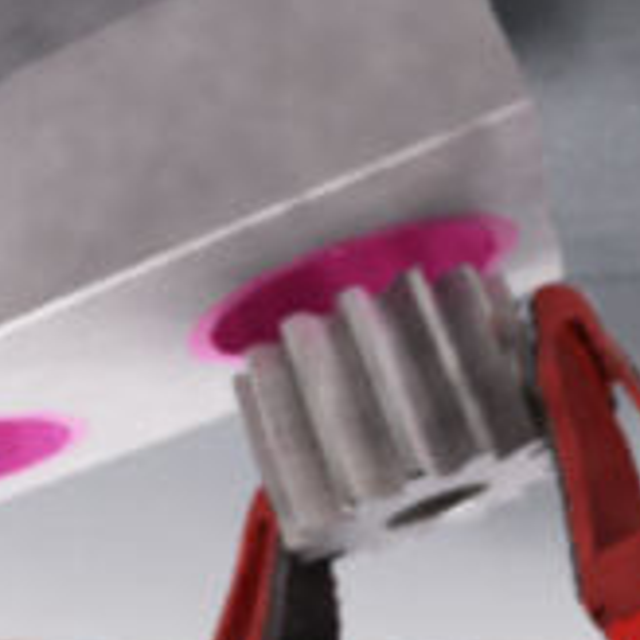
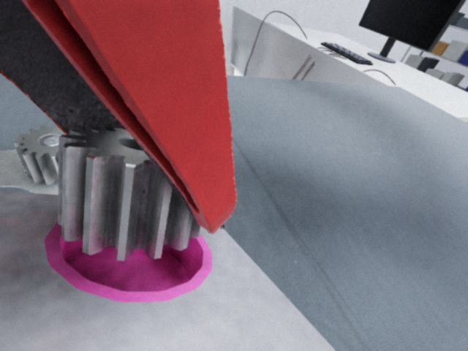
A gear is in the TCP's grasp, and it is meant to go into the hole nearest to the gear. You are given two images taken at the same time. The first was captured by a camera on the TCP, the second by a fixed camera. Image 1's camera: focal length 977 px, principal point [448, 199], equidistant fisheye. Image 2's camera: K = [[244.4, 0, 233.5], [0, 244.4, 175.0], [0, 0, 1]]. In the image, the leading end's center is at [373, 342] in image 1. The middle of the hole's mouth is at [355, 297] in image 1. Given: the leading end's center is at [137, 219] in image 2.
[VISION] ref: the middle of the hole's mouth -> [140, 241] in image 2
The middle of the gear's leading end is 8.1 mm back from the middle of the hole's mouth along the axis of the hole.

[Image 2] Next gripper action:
Swing the gear's back end 8° to the right, pivoting on its leading end. Shift the gear 2.9 mm to the right. Then guide it straight in.
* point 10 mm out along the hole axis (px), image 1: [378, 359]
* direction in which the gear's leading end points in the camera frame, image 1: [-0.36, -0.81, 0.46]
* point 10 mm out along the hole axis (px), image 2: [147, 216]
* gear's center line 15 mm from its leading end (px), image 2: [142, 177]
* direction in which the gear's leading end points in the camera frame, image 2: [-0.22, 0.93, 0.29]
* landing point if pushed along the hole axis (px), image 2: [131, 240]
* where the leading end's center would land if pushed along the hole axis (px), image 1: [355, 291]
